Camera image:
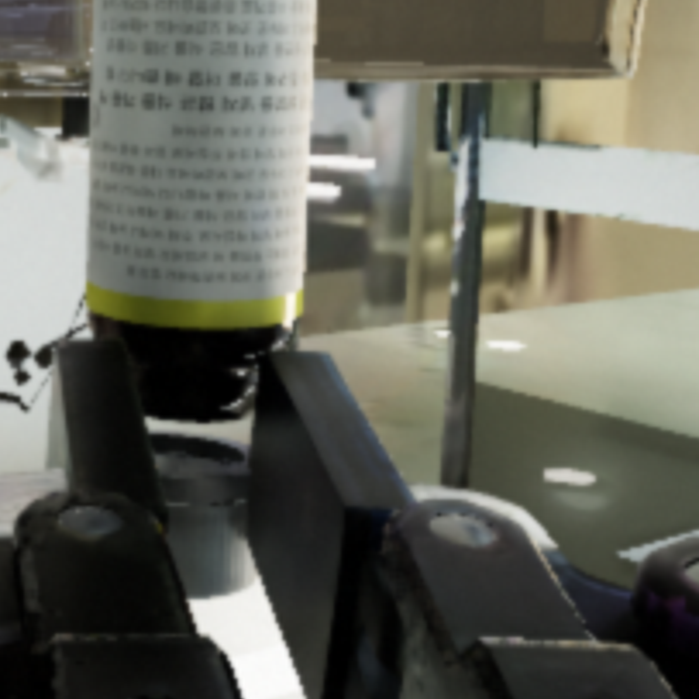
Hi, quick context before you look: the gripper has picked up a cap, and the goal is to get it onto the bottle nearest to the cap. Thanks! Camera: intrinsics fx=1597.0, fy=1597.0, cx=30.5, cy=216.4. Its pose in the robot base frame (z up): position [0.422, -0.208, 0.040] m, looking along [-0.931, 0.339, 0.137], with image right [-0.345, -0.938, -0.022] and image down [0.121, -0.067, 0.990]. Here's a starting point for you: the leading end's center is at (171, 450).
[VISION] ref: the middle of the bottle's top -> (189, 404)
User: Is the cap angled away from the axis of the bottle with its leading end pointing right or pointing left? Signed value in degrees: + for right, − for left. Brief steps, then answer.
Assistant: Leading end at (171, 450)
10 mm back along its center line: (166, 538)
If it were straight, that would be at (168, 536)
The difference has a component of 2.5 px left
At about 8.93 px/mm, that's 2.5 / 8.93 = 0.3 mm
Its rear end leans asin(0.3 / 10) = 2° that way, so its leading end points right
Answer: 2
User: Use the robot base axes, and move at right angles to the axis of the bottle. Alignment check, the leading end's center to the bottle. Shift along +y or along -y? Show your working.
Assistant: Move right ≈ 1.8 mm, along [-0.25, -0.97, 0.00]
Move farther from the camera ≈ 0.4 mm, along [-0.97, 0.25, 0.00]
y: 1.8 × -0.97 + 0.4 × 0.25 = -1.6 mm
Answer: -y
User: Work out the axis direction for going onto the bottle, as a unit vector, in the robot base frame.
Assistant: [0.00, 0.00, -1.00]
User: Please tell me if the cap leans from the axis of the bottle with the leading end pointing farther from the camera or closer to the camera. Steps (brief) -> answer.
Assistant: Leading end at (171, 450)
10 mm back along its center line: (166, 538)
If it were straight, that would be at (168, 536)
The difference has a component of 1.4 px closer to the camera
At about 2.95 px/mm, that's 1.4 / 2.95 = 0.5 mm
Its rear end leans asin(0.5 / 10) = 3° that way, so its leading end points farther from the camera
Answer: farther
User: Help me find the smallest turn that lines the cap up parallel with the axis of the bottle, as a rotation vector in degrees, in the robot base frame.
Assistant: [1, -3, 0]
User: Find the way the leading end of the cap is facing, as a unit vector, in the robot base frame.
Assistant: [-0.05, -0.02, -1.00]
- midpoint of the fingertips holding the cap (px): (182, 431)
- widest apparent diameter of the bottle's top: 144 px
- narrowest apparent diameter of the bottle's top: 36 px
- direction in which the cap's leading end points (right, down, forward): [0.05, -0.99, -0.09]
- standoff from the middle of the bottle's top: 5.3 mm
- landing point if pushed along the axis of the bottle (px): (173, 404)
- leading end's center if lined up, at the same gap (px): (187, 450)
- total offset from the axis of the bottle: 1.8 mm
